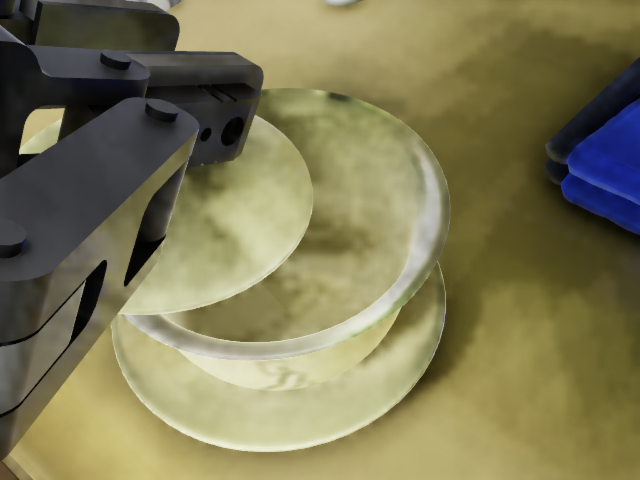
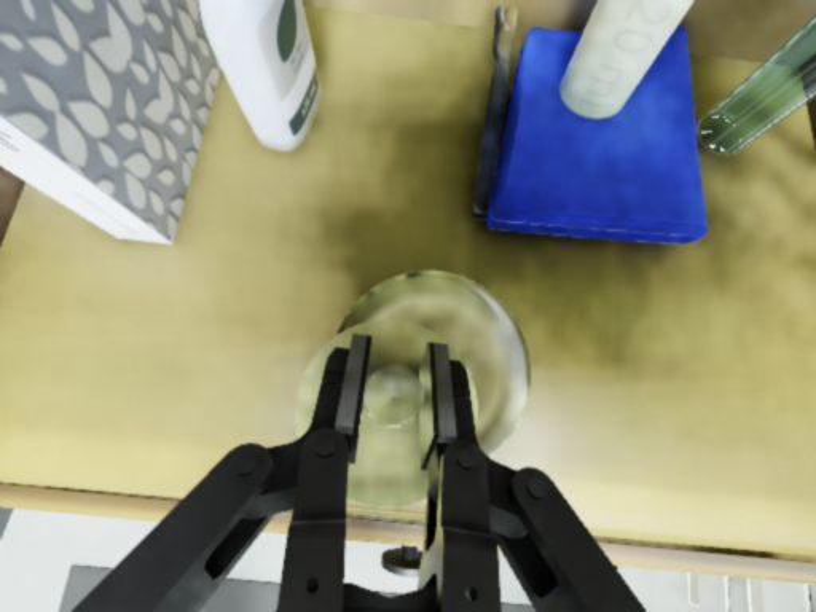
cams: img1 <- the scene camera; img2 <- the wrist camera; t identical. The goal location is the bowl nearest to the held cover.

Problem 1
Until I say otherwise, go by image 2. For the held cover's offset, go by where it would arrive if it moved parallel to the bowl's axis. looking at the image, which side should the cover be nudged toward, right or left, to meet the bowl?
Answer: right
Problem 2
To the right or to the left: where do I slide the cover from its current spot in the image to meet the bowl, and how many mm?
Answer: To the right, 18.0 mm
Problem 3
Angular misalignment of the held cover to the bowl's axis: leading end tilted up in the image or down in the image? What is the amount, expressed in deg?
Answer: Down, 7°
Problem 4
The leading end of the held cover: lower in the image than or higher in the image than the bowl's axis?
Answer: Lower
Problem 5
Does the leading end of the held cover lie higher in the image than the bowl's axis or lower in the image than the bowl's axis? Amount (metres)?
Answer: Lower, 0.0174 m
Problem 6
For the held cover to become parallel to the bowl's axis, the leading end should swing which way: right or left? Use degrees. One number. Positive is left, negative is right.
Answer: -3
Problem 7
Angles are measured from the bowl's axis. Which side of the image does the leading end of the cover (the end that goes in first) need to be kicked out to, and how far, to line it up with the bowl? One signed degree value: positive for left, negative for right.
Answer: -3°
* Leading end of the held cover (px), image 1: [157, 192]
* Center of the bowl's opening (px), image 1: [265, 202]
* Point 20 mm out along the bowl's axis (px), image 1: [255, 144]
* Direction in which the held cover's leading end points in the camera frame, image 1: [-0.06, 0.69, 0.72]
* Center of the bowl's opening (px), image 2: [429, 365]
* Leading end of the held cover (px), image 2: [388, 405]
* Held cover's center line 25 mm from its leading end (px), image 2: [393, 396]
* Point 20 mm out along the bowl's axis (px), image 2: [434, 360]
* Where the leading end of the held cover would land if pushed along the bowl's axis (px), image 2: [388, 405]
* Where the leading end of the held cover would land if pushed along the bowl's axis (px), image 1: [165, 217]
